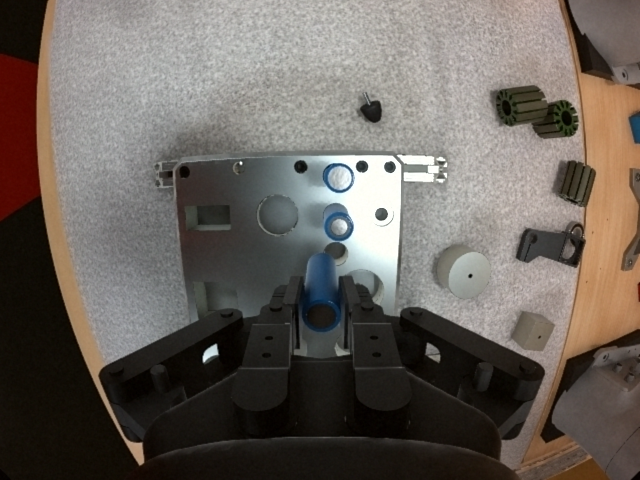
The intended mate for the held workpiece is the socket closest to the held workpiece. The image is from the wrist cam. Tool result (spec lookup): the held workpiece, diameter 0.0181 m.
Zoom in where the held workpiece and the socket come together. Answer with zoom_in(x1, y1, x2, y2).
zoom_in(260, 230, 370, 340)
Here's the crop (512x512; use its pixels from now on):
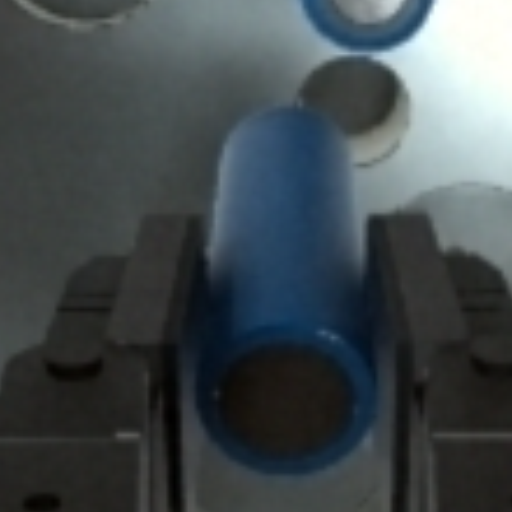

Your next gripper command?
Swing the held workpiece's rear end 4.5° toward the top of the picture, pivoting on its leading end. Shift the held workpiece 11 mm to the right and 3 mm toward the bottom of the picture. Then push it straight in.

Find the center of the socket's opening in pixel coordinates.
[353, 111]

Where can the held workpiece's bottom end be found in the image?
[287, 165]

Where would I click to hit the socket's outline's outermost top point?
[353, 56]

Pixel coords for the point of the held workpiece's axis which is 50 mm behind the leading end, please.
[286, 337]

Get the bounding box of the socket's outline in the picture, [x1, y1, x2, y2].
[297, 57, 408, 164]

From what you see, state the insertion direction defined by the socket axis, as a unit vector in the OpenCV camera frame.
[0.00, -0.22, 0.98]

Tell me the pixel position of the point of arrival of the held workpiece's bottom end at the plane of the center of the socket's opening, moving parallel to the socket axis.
[285, 92]
